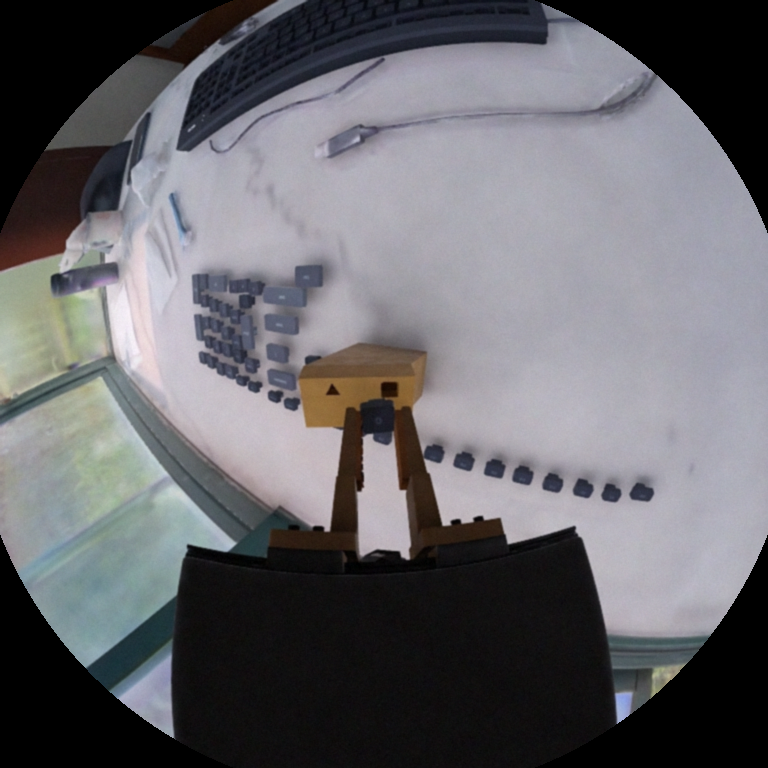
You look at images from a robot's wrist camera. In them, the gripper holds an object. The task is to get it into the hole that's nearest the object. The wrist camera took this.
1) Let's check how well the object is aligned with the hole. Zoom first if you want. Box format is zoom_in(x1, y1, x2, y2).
zoom_in(320, 360, 420, 460)
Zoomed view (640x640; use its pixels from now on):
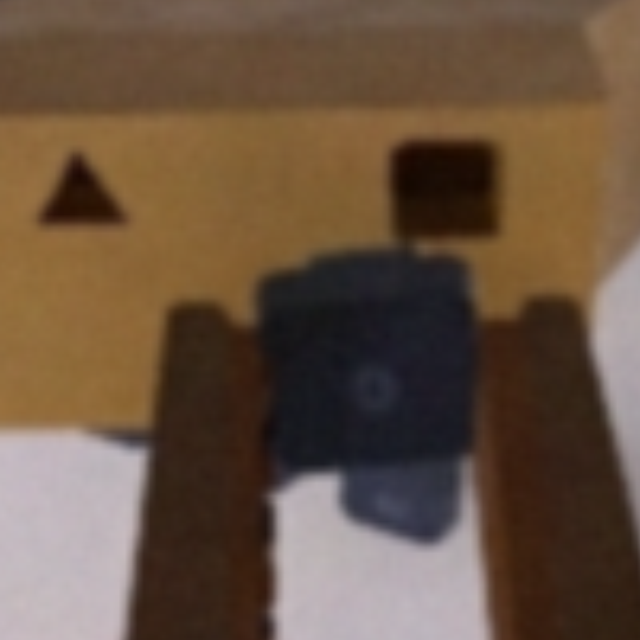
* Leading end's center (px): (366, 296)
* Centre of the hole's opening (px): (447, 192)
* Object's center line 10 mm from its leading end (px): (373, 372)
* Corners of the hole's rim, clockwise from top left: (392, 144), (505, 141), (501, 238), (391, 241)
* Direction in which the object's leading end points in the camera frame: [-0.07, -0.49, 0.87]
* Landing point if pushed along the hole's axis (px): (356, 183)
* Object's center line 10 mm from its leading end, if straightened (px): (374, 372)
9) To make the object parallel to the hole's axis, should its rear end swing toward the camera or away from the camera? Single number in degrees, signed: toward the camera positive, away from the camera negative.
0
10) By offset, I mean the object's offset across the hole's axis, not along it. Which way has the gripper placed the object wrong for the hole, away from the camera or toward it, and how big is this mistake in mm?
Toward the camera, 2 mm.
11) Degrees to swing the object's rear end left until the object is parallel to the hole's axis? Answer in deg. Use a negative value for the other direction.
0
